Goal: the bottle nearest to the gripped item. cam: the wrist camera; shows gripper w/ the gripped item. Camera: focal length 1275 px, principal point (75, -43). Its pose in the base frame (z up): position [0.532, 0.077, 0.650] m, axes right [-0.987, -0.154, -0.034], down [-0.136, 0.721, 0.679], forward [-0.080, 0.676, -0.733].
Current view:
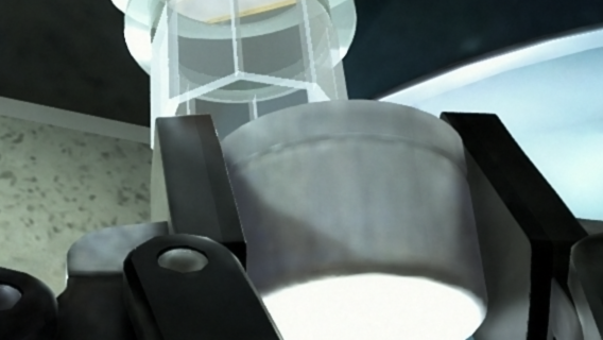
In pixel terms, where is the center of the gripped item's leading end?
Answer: (334, 158)
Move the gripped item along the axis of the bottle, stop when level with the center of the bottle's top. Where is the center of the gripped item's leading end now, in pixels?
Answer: (328, 119)
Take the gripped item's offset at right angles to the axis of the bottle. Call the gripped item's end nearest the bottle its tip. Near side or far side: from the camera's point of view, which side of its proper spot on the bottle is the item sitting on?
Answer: Near side
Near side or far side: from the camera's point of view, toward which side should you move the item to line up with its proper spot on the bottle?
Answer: Far side
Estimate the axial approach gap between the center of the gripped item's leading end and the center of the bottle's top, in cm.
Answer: 0.6
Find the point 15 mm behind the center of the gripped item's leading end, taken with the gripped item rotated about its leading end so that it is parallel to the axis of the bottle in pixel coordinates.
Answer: (348, 258)
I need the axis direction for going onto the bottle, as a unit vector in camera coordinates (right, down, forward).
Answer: [0.03, -0.68, 0.73]
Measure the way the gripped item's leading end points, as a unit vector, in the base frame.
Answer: [0.06, -0.20, -0.98]
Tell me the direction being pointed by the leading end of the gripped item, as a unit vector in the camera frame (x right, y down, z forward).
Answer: [0.01, -0.82, 0.58]
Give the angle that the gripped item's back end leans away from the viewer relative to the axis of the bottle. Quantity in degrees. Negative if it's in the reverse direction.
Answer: 12
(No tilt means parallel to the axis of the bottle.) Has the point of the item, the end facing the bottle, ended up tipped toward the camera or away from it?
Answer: Toward the camera
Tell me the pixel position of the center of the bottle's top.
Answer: (250, 138)
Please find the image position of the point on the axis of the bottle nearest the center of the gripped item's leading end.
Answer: (253, 177)
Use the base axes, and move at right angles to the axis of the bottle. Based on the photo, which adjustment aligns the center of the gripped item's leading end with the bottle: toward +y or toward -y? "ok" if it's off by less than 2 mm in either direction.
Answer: +y
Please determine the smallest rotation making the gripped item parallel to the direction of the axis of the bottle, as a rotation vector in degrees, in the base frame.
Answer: [12, 3, 0]
